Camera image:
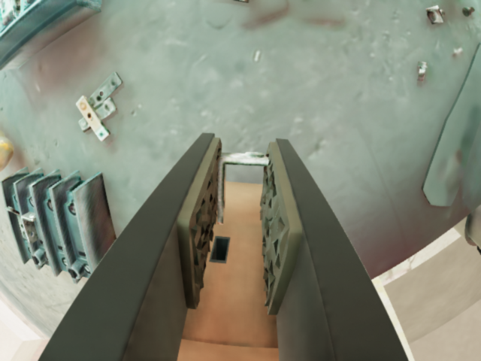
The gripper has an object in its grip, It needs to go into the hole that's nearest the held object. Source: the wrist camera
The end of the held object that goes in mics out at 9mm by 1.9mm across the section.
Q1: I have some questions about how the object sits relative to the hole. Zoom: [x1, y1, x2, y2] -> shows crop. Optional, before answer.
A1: [150, 150, 300, 300]
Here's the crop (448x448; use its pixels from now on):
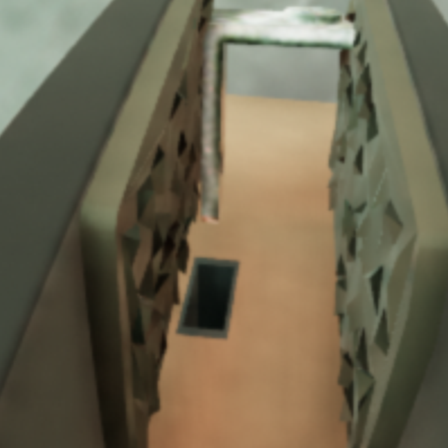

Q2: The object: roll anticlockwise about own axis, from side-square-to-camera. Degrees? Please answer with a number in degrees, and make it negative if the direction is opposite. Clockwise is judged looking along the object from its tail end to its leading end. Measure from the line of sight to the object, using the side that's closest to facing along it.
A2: -3.7

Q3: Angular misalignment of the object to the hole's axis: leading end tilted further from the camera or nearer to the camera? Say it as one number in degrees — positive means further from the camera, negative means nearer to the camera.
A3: -7.7

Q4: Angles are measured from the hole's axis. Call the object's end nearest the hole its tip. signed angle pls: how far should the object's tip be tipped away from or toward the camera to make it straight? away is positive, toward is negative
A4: +7.7°

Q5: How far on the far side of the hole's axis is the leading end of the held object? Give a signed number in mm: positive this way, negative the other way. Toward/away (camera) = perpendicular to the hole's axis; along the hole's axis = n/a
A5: 3.1

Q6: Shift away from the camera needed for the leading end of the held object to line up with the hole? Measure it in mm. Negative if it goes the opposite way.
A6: -3.1
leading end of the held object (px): [212, 210]
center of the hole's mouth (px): [209, 295]
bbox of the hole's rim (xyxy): [182, 263, 234, 330]
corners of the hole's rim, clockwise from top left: [197, 263], [234, 267], [223, 330], [182, 326]
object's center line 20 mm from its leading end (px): [216, 35]
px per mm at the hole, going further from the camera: 5.5
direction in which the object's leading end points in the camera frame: [-0.05, 0.96, 0.28]
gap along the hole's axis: 9.9 mm
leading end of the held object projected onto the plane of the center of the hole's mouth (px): [210, 279]
